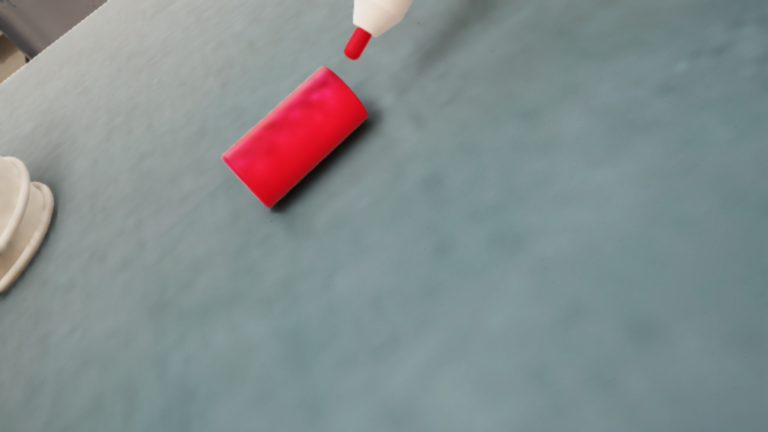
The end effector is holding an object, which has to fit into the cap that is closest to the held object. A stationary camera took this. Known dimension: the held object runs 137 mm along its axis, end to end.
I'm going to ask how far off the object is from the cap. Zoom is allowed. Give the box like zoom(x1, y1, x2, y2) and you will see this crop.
zoom(240, 0, 400, 160)
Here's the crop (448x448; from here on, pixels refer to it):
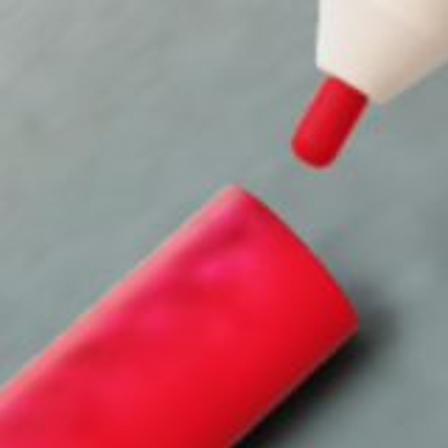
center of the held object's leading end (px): (304, 162)
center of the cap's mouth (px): (294, 256)
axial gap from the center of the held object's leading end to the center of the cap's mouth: 5 mm
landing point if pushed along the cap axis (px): (259, 204)
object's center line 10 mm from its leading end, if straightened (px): (395, 79)
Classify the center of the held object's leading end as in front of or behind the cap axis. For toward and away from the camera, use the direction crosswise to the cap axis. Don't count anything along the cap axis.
in front
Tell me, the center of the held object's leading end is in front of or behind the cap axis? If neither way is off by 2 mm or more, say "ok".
in front
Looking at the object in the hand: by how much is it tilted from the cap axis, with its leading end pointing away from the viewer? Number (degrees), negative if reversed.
11
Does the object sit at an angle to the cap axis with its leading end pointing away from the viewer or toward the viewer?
away
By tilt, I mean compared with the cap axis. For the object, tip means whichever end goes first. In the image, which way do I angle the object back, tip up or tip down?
Tip up
